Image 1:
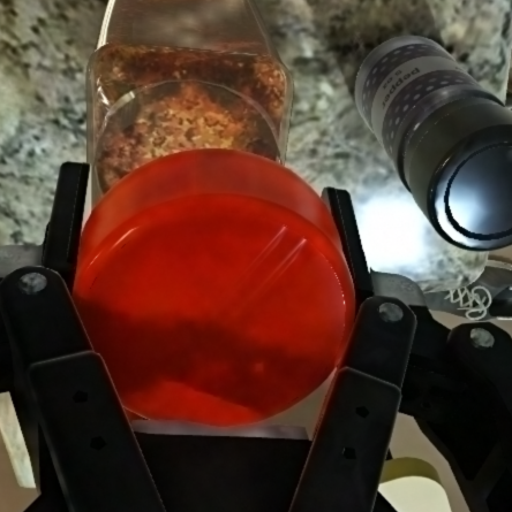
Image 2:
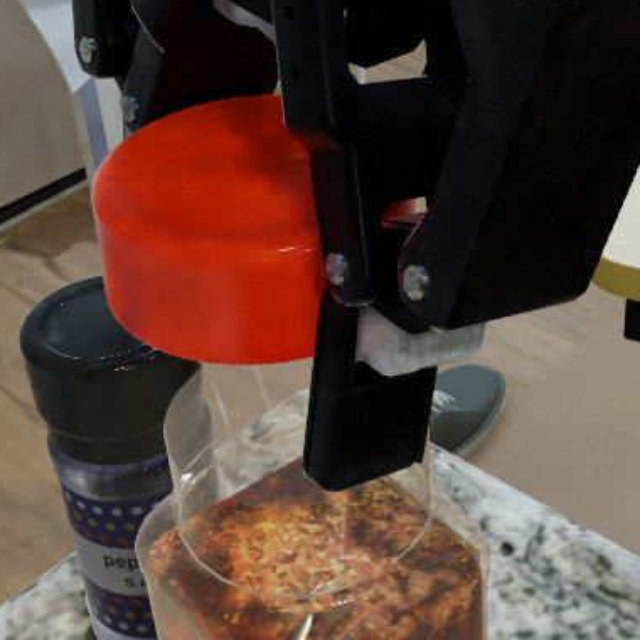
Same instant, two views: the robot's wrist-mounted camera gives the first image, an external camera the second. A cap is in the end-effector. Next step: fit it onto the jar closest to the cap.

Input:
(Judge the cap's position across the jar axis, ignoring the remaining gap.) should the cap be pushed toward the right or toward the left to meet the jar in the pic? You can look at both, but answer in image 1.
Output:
toward the left
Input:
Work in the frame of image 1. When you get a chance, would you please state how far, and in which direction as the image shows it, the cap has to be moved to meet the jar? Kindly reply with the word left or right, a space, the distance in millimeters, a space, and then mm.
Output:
left 4.1 mm
